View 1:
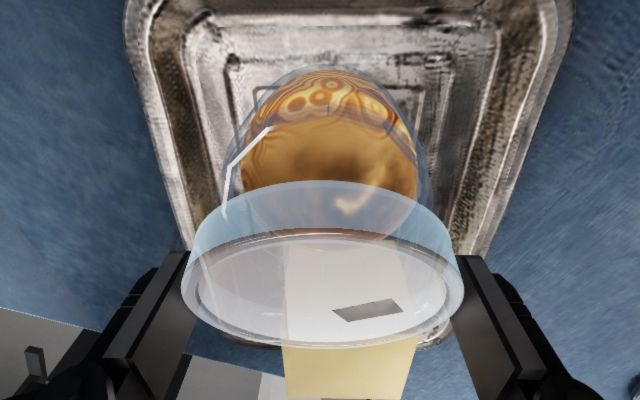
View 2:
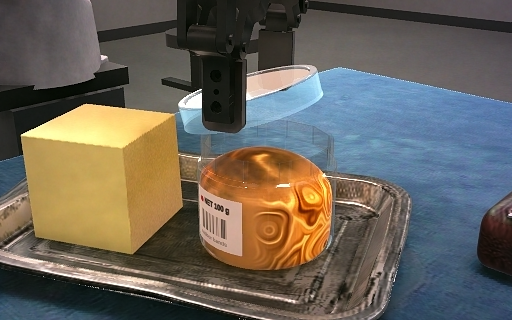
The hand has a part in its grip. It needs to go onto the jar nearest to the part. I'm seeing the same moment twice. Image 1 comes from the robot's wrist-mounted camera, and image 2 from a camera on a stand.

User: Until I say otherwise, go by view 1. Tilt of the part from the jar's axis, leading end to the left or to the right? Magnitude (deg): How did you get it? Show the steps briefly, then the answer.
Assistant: Leading end at [322, 267]
10 mm back along its center line: [321, 295]
If it were straight, that would be at [321, 290]
The difference has a component of 0.5 px to the right
At about 3.17 px/mm, that's 0.5 / 3.17 = 0.2 mm
Its tail end leans asin(0.2 / 10) = 1° that way, so its leading end points to the left
So: Left, 1°

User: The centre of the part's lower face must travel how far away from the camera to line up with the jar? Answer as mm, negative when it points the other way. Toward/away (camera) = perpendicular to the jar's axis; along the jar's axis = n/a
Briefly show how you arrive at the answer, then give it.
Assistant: View 1: leading end at [322, 267], jar at [324, 215]
View 2: leading end at [253, 109], jar at [267, 139]
Let g be the gap along the axis, d the offset away from view 1's camera, and s the offset to the right in view 1
s ≈ -0.3 mm
In view 1 it looks 17.6 mm out along the axis: 0.6 g + 0.8 d = 17.6
In view 2 it looks 17.3 mm out along the axis: 0.94 g + 0.11 d - 0.32 s = 17.3
Solving: g = 17.2 mm, d = 9.1 mm
So: -9.1

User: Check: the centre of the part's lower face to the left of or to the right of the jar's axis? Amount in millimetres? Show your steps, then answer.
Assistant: Leading end at [322, 267], jar at [324, 215]
Gap along the axis ≈ 17.2 mm
Pushed straight on, it lands at [323, 234]
Its miss has a component of 0.7 px to the left
Scale that way ≈ 2.65 px/mm
Offset = 0.7 / 2.65 = 0.3 mm
So: Left, 0.3 mm

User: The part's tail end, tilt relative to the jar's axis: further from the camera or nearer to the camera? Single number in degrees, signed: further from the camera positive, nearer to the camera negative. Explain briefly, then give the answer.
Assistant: If it were straight, the part would be seen about 46° from end-on
It's seen about 61° from end-on
Its tail end leans 61 - 46 = 15° further from the camera, so its leading end points nearer to the camera
So: 15

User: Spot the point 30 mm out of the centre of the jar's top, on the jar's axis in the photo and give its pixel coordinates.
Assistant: [322, 277]

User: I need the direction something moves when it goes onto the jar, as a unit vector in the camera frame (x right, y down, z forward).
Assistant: [0.03, -0.56, 0.83]

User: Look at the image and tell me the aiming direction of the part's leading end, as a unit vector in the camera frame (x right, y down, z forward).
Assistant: [0.01, -0.75, 0.66]

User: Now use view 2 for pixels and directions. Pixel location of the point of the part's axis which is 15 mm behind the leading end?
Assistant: [246, 84]

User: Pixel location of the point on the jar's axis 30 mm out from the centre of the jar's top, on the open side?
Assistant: [267, 89]

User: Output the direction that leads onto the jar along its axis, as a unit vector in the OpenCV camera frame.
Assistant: [0.00, 0.93, 0.37]

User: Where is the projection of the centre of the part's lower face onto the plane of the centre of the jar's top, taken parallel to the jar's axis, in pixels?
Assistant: [253, 137]
